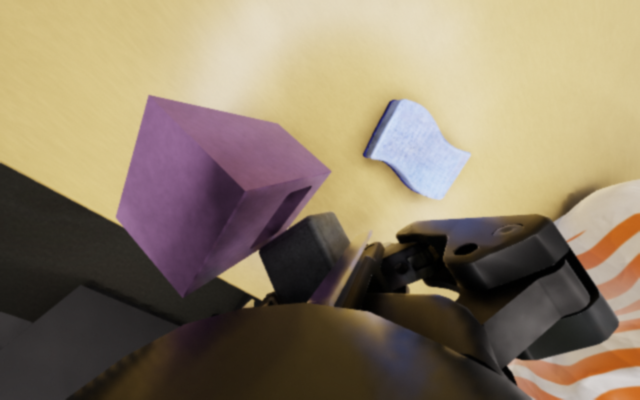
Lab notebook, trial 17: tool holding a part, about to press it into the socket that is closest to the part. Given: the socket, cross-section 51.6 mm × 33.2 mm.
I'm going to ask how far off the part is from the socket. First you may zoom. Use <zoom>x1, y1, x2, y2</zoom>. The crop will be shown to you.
<zoom>220, 160, 370, 310</zoom>
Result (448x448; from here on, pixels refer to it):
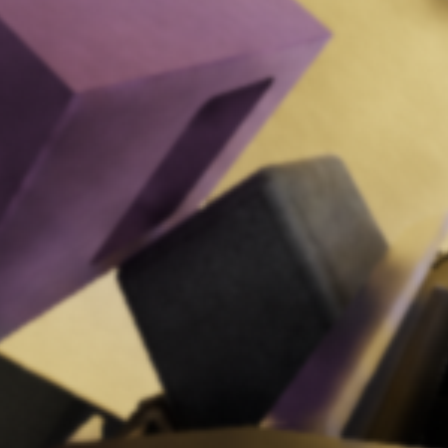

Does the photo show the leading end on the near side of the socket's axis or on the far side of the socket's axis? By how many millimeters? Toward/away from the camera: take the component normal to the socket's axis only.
Unclear from this view: probably between 10.0 mm to the near side and 3.0 mm to the far side. I'd look again from closer, or from another side.

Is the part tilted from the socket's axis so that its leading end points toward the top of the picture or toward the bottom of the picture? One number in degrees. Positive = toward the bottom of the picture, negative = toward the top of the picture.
-19

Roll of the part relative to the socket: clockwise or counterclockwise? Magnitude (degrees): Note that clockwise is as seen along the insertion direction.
0 degrees

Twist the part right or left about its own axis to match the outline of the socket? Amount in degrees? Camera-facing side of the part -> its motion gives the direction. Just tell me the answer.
0 degrees
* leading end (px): (224, 204)
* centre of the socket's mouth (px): (184, 169)
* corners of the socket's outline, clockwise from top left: (205, 98), (279, 74), (170, 218), (83, 270)
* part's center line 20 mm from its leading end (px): (264, 288)
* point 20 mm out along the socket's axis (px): (248, 231)
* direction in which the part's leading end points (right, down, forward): [-0.46, -0.86, 0.21]
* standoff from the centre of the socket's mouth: 12.1 mm
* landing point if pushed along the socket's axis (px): (186, 167)
